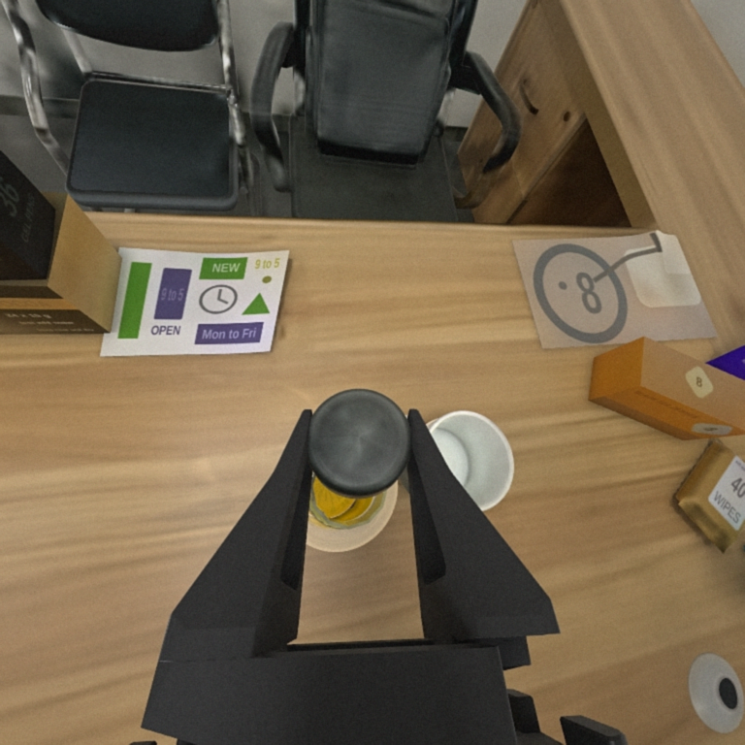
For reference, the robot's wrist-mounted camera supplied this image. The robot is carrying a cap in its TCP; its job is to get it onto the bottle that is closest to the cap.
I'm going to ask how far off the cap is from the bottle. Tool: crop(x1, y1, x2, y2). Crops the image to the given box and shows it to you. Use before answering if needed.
crop(200, 360, 470, 630)
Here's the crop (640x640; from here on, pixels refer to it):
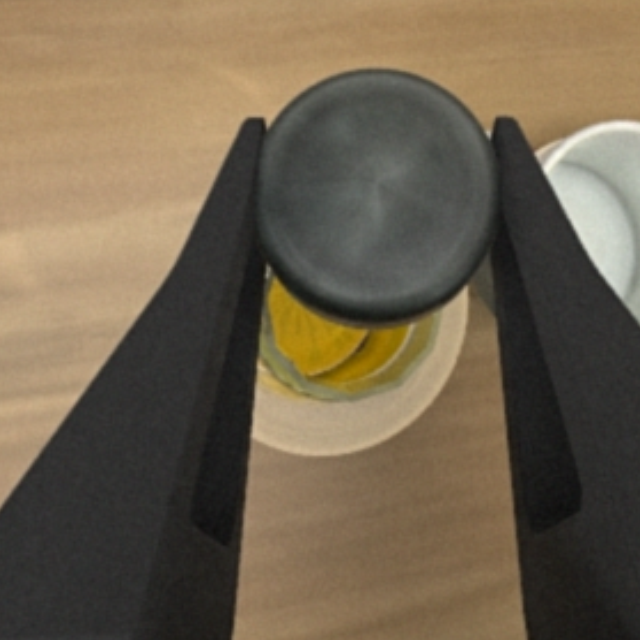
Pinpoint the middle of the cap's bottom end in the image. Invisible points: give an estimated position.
[375, 205]
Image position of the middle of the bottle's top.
[354, 300]
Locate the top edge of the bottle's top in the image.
[355, 205]
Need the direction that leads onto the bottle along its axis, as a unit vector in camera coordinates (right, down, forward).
[-0.18, 0.30, 0.94]
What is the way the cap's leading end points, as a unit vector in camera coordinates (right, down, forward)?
[-0.05, 0.41, 0.91]
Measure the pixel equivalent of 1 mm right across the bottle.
5.1
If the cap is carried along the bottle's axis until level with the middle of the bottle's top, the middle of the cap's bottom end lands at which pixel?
[363, 213]
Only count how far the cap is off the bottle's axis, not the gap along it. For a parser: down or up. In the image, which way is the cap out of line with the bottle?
up
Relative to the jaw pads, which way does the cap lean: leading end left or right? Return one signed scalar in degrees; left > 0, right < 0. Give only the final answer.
-1
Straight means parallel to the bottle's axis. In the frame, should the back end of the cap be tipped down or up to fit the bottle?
down
